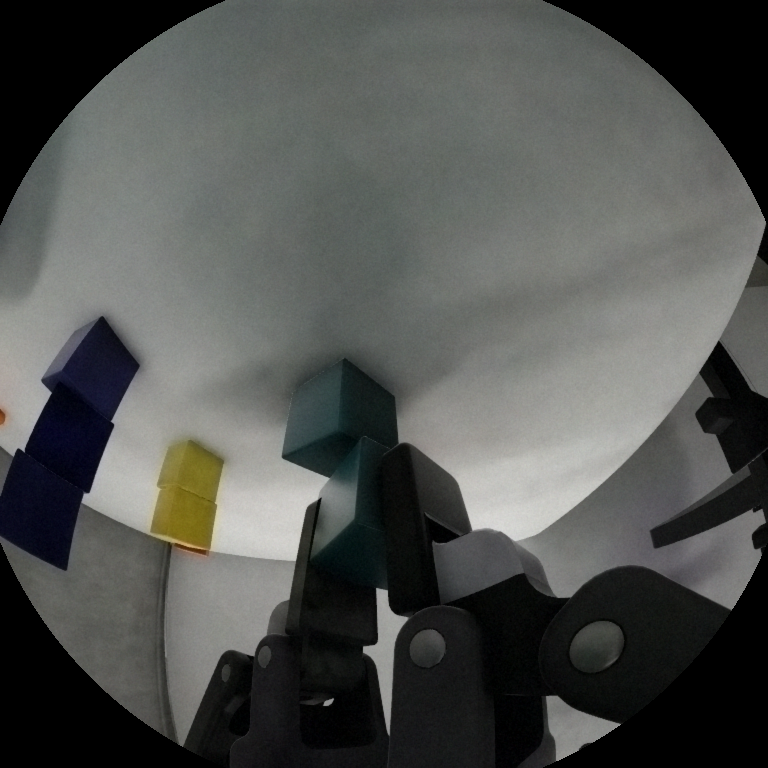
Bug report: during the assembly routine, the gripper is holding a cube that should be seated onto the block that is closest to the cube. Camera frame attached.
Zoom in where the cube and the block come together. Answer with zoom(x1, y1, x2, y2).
zoom(250, 330, 550, 630)
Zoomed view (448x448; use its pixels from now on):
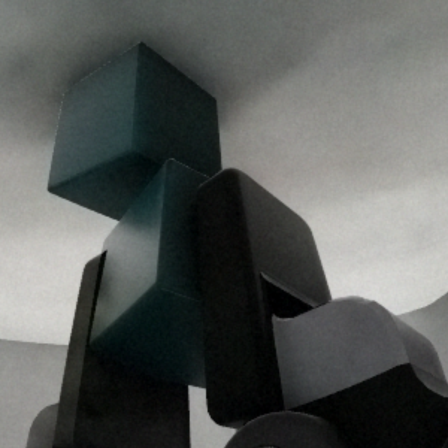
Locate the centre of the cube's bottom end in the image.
(193, 229)
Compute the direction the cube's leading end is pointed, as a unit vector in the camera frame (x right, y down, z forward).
[-0.01, -0.45, 0.89]
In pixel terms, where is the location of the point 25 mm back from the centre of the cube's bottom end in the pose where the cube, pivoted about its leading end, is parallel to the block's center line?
(199, 363)
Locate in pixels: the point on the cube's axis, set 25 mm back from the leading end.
(192, 348)
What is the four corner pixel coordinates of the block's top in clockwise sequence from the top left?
(43, 192), (134, 150), (227, 199), (135, 229)
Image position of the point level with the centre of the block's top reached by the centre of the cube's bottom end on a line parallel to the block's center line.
(192, 195)
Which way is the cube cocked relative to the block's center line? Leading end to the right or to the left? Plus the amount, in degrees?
right, 3°
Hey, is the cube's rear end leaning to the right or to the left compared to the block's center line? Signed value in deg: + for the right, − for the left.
-3
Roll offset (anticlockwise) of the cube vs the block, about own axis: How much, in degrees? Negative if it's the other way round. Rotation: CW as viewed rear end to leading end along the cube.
18
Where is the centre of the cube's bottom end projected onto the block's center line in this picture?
(133, 231)
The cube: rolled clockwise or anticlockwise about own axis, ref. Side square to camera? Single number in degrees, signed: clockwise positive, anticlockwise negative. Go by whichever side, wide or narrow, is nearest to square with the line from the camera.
32
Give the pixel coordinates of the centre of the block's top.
(134, 197)
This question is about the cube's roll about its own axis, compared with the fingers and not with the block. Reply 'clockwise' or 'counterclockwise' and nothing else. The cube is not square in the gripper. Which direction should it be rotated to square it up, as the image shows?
clockwise
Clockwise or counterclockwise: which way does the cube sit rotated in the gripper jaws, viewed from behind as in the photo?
Counterclockwise
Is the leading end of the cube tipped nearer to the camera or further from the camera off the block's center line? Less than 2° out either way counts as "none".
further
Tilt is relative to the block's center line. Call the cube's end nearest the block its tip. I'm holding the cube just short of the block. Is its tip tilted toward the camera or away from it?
Away from the camera.
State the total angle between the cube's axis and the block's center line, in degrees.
23°
